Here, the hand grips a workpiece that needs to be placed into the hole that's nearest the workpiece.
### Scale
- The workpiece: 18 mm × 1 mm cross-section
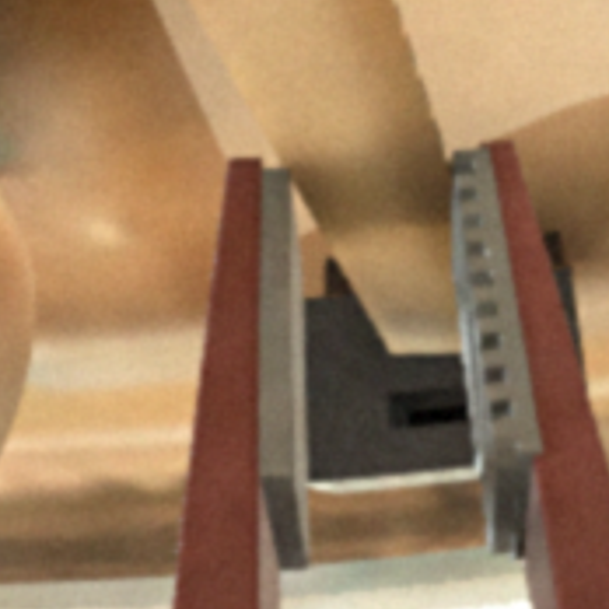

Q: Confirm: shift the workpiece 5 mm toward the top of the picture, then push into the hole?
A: Not yet. That move goes the wrong way. Tilt the workpiece's tail end 4° right and 12° toward the bottom of the picture, pivoting on its leading end. Roll it 7° counterclockwise, as seen from its tail end. Move the workpiece 5 mm toward the bottom of the picture. Then slide it straight in.

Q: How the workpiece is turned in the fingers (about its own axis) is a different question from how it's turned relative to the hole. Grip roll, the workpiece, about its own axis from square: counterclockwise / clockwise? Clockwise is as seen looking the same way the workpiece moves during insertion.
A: clockwise
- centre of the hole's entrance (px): [456, 404]
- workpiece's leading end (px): [451, 348]
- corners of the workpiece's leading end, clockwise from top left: [392, 347], [512, 344], [511, 350], [391, 353]
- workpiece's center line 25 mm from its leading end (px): [421, 284]
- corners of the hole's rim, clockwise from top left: [386, 393], [522, 377], [526, 413], [390, 429]
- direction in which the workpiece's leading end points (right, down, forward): [0.17, 0.55, 0.82]
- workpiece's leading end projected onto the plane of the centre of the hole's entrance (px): [465, 373]
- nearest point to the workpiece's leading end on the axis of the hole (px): [440, 383]
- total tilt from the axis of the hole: 12°
